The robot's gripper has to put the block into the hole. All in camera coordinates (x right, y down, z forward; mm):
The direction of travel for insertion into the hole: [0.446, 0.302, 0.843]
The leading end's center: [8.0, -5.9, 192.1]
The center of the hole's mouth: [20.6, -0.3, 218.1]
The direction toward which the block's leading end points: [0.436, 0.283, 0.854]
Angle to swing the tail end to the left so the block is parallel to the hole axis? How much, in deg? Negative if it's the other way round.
1
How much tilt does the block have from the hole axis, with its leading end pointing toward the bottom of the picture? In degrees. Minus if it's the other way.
-1
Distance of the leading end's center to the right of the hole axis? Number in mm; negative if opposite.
0
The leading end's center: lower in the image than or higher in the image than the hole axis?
lower
